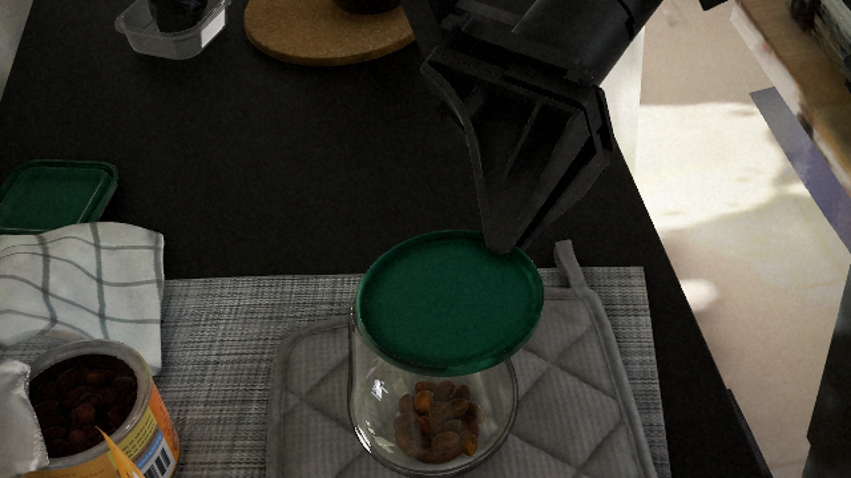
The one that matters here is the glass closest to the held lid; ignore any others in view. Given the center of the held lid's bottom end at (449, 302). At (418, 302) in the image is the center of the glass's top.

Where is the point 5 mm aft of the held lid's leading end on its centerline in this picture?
(448, 295)
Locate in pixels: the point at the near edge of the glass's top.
(425, 358)
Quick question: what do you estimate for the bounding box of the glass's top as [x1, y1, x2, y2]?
[347, 252, 490, 358]
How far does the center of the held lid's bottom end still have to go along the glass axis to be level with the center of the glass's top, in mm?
4 mm
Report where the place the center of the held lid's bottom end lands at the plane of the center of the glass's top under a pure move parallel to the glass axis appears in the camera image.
(449, 308)
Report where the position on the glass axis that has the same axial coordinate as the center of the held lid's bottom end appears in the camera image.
(418, 297)
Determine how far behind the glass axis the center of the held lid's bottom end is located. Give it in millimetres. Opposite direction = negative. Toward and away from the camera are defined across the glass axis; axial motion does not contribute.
-6
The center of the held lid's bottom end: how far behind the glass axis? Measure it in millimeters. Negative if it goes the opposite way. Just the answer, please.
-6
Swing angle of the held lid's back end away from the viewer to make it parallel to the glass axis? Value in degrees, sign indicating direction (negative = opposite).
-1
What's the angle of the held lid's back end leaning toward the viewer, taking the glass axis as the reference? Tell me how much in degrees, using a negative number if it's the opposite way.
-1
